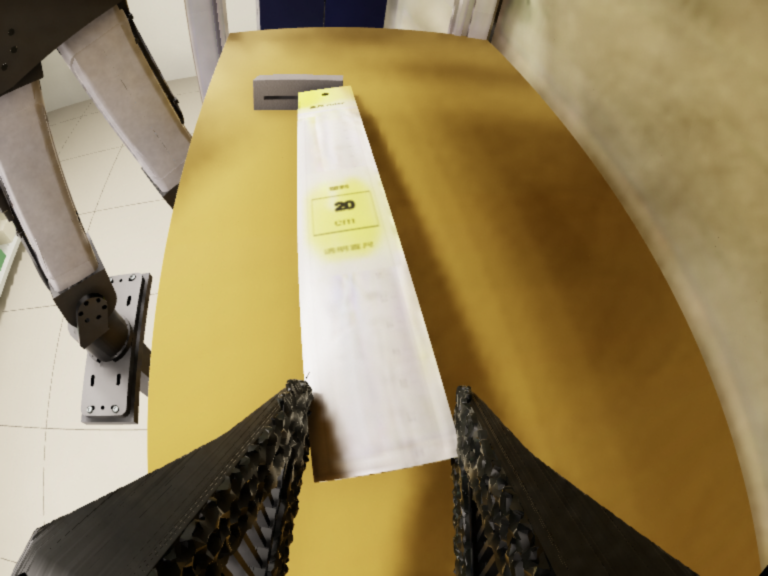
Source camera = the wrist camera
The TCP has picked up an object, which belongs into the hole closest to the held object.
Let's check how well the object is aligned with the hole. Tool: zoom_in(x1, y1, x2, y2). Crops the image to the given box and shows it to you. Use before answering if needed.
zoom_in(210, 0, 410, 200)
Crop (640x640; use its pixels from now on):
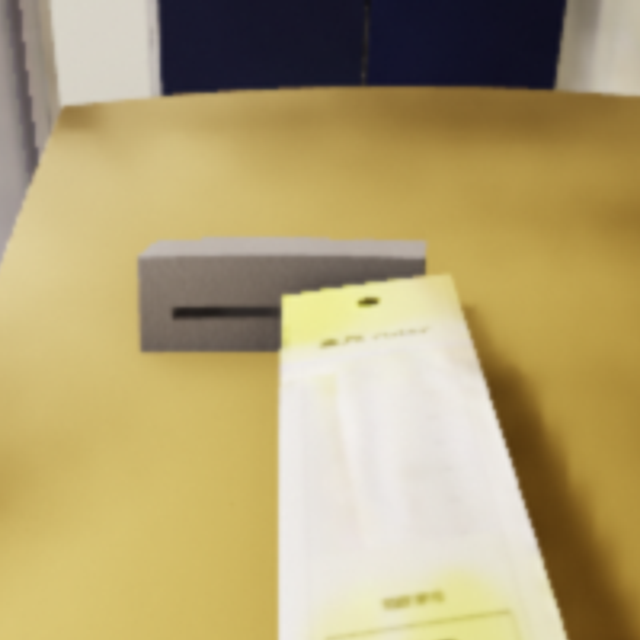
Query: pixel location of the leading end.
[366, 286]
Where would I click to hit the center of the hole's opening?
[256, 312]
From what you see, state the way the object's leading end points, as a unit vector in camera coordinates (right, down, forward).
[-0.17, -0.75, 0.64]
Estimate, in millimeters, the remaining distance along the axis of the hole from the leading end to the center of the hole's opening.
Can't tell exactly from nearly end-on: probably 0 to 22 mm. A side view would help.
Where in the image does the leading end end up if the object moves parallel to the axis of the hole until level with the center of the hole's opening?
[366, 284]
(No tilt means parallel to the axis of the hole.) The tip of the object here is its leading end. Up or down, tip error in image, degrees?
Up 8°
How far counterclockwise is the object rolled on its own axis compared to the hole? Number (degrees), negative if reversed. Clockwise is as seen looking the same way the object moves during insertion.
9
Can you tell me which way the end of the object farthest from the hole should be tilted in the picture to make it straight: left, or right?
Left
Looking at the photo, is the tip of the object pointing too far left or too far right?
It's pointing too far left.
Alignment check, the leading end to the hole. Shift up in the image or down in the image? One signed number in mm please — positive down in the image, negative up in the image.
4.4
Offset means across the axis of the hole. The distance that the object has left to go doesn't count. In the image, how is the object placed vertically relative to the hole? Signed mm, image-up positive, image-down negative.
+4.4 mm
